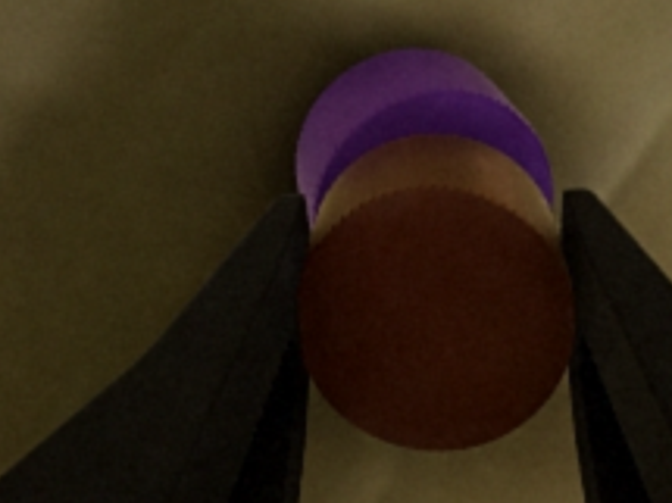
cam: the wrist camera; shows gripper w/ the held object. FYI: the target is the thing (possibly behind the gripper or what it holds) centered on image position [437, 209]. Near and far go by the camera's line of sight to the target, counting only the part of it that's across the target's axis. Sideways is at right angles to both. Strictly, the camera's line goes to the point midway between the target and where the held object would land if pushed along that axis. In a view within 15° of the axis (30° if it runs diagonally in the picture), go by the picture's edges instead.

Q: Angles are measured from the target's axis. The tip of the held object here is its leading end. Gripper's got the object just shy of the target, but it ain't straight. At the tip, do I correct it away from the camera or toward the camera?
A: Toward
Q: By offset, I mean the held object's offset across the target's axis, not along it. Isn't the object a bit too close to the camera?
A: No
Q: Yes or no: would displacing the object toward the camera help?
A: Yes
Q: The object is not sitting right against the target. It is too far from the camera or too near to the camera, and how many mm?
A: Too far from the camera, by 1.2 mm.
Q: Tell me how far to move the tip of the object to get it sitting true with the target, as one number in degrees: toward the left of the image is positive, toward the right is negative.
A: 12°
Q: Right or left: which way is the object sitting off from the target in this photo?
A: left
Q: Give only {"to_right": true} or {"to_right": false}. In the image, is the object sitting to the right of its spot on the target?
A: {"to_right": false}
